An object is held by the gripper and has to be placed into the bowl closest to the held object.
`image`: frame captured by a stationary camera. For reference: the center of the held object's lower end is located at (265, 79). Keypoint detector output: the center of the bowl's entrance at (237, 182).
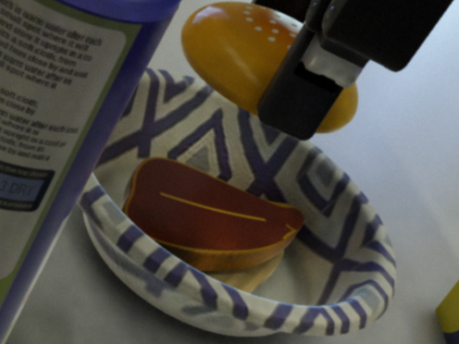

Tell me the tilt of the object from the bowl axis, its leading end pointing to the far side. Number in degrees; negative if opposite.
1

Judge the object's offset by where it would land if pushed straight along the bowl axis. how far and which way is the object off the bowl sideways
11.3 mm left

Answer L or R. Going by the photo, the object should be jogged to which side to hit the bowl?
R

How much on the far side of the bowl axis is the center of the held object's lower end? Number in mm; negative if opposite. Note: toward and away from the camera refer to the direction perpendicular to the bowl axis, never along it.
13.0

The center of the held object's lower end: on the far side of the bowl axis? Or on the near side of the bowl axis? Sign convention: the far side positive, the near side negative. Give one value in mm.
13.0

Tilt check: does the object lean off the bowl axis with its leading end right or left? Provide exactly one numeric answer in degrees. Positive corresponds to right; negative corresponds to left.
4

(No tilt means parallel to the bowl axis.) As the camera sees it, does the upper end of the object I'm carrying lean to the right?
No
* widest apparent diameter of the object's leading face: 186 px
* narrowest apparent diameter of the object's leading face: 73 px
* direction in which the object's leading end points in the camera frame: [-0.44, 0.72, 0.54]
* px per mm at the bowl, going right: 2.6
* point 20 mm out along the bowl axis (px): (262, 142)
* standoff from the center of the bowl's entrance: 37.0 mm
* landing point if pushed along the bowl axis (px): (221, 153)
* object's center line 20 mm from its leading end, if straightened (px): (291, 35)
